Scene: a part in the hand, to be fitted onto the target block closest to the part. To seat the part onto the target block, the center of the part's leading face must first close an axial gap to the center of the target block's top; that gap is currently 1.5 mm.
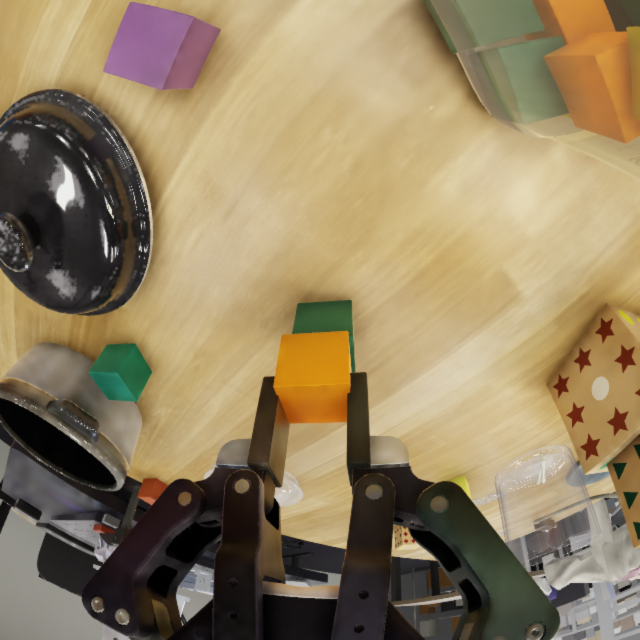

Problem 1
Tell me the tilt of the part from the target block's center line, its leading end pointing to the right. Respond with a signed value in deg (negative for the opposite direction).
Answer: -1
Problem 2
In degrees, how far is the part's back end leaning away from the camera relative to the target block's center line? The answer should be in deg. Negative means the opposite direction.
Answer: 5
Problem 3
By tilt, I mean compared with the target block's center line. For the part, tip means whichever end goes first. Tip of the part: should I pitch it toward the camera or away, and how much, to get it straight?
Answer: Away, 5°
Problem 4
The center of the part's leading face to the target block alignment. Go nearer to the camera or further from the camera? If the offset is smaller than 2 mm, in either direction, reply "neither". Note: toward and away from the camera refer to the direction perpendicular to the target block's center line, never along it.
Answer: further
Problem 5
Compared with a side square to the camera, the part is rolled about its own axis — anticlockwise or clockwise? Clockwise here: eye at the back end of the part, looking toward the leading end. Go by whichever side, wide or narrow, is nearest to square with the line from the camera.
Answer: anticlockwise
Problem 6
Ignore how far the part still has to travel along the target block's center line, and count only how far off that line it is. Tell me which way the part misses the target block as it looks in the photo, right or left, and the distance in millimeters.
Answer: Left, 2.9 millimeters
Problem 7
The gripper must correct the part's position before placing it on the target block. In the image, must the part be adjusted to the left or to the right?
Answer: To the right
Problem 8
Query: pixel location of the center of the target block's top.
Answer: [324, 359]
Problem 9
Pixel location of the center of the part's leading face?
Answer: [318, 354]
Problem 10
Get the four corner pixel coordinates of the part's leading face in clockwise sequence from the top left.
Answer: [281, 333], [348, 329], [351, 371], [292, 374]
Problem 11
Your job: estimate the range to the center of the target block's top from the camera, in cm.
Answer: 14.2 cm
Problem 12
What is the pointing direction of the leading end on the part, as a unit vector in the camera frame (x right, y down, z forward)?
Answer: [0.04, -0.68, 0.73]
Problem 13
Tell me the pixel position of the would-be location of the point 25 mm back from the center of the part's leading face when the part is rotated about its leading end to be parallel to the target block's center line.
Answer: [314, 401]
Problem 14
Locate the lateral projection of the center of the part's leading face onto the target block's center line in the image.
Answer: [324, 362]
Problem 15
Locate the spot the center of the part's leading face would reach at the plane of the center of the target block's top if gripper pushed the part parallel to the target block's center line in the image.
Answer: [318, 351]
